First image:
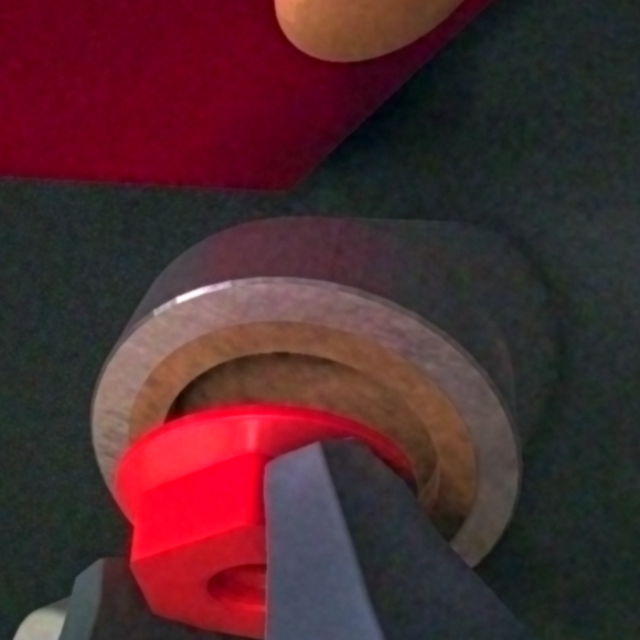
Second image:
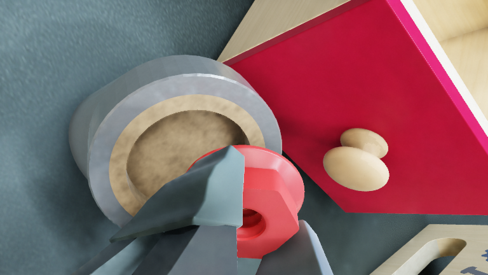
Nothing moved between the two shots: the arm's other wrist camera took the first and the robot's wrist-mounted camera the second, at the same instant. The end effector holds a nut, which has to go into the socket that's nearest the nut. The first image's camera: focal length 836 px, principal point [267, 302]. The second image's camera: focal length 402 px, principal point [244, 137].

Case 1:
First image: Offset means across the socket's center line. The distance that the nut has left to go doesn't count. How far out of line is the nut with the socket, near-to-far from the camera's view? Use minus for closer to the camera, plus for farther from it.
-11.4 mm
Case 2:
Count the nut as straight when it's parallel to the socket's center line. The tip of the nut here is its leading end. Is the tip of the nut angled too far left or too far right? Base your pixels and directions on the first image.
Too far left
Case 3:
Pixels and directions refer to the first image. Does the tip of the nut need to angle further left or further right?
Further right
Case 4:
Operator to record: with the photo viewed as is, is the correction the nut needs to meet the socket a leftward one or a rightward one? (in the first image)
Rightward
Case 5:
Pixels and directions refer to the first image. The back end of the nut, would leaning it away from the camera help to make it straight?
No
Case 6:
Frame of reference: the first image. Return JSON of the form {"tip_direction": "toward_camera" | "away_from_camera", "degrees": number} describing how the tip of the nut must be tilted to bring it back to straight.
{"tip_direction": "away_from_camera", "degrees": 15}
